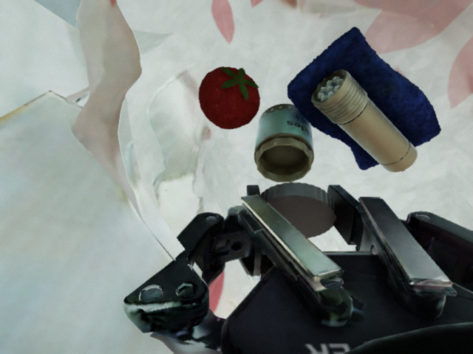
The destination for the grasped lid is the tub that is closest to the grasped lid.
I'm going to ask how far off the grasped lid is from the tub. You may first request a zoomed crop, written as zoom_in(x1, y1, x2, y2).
zoom_in(230, 90, 370, 230)
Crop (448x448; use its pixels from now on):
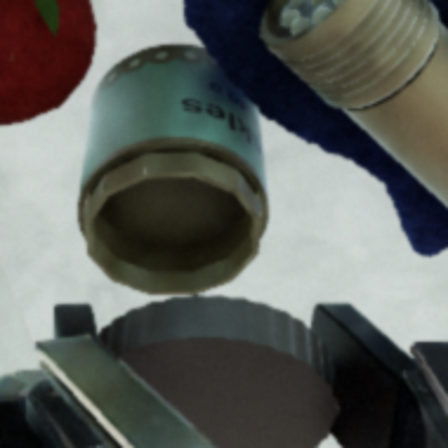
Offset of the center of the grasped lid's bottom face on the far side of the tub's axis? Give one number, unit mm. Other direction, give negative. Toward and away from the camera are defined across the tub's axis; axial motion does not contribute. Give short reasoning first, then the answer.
Leading end at [205, 373], tub at [171, 239]
Gap along the axis ≈ 42.1 mm
Pushed straight on, it lands at [201, 227]
Its miss has a component of 11.2 px toward the camera
Scale that way ≈ 2.99 px/mm
Offset = 11.2 / 2.99 = 3.7 mm
Answer: -3.7
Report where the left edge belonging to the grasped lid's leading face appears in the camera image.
[85, 370]
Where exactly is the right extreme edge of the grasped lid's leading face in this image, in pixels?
[332, 376]
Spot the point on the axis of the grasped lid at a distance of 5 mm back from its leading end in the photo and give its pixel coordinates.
[205, 393]
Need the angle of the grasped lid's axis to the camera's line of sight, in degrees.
54
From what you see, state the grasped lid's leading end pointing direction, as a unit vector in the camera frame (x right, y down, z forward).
[0.14, -0.74, 0.66]
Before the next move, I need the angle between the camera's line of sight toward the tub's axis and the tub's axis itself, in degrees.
45
